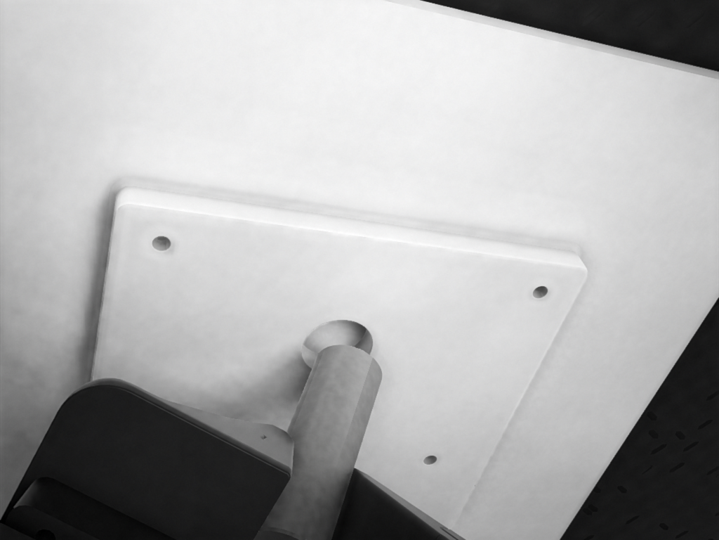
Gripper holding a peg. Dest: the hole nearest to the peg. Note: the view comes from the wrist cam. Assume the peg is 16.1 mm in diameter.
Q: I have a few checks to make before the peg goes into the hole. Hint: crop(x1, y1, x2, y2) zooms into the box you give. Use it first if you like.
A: crop(210, 190, 560, 540)
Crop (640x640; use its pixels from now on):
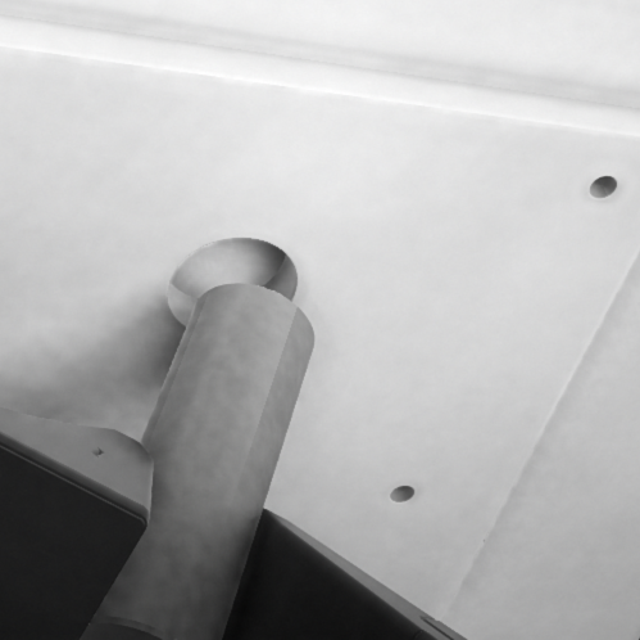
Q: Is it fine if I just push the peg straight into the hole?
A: Not yet. Tilt the peg's tail end 25° to the right, pivoting on its leading end. Move the peg 1.6 mm to the left. Then guide it straight in.
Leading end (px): (254,325)
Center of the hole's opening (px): (232,289)
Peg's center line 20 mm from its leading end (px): (210,447)
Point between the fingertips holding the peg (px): (194,507)
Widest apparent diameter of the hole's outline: 131 px
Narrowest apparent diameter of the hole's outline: 95 px
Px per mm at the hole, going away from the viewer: 5.6
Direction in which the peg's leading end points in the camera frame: [0.25, -0.64, 0.73]
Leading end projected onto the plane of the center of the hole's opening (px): (245,287)
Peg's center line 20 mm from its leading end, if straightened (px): (283,442)
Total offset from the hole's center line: 1.6 mm
